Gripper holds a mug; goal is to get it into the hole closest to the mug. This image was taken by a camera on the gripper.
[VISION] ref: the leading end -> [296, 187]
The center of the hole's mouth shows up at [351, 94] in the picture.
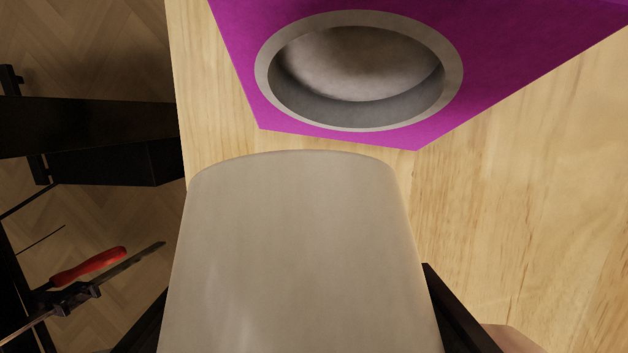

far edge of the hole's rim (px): [342, 127]
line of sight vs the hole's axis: 59°
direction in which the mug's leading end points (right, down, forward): [-0.07, -0.95, 0.31]
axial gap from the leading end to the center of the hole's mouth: 45.7 mm
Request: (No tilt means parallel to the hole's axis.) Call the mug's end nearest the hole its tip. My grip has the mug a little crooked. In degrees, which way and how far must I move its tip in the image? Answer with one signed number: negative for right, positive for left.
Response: -11°
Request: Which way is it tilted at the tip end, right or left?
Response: left
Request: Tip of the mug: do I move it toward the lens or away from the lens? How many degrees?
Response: Toward the lens, 6°
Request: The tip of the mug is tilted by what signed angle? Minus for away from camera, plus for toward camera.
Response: -6°
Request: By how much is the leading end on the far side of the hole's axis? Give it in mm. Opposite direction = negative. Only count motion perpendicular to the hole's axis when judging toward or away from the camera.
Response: -11.1
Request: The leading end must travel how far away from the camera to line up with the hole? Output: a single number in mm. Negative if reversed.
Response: 11.1
